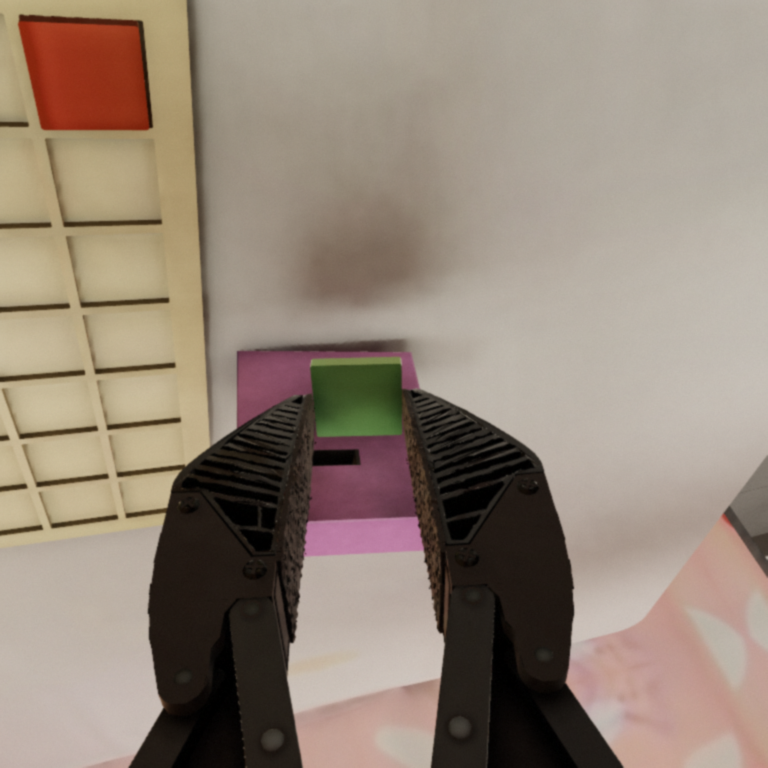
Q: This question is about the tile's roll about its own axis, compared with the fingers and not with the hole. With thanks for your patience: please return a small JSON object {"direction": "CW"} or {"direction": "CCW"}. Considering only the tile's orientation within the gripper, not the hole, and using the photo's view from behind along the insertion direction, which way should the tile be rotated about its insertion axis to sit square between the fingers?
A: {"direction": "CCW"}
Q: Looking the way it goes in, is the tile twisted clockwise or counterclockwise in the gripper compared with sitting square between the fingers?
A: It's twisted clockwise in the gripper.
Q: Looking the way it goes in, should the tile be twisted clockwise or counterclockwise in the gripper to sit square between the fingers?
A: It should be twisted counterclockwise in the gripper.
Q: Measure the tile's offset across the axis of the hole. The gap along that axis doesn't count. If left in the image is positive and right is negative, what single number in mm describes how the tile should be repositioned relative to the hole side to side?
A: +13.0 mm
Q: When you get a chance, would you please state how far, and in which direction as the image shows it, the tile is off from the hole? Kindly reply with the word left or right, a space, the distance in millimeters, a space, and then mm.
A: right 13.0 mm
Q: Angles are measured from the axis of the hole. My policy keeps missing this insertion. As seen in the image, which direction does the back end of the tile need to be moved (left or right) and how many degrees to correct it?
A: Right, 10.2 degrees
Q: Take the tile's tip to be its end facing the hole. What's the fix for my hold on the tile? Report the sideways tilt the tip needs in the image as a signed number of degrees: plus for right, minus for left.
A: -10.2°
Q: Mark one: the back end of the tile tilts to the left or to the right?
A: left
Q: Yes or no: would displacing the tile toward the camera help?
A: No
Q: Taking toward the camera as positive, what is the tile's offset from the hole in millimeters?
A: 1.3 mm
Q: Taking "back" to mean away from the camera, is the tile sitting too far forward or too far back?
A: too far forward
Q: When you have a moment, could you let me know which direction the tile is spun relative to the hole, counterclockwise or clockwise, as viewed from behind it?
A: Clockwise
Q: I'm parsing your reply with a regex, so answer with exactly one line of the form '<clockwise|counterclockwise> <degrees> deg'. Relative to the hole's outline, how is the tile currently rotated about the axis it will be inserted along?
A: clockwise 8.2 deg
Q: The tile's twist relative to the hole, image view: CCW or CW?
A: CW
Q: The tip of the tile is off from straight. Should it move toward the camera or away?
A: away
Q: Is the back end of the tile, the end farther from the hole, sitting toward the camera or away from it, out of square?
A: Away from it
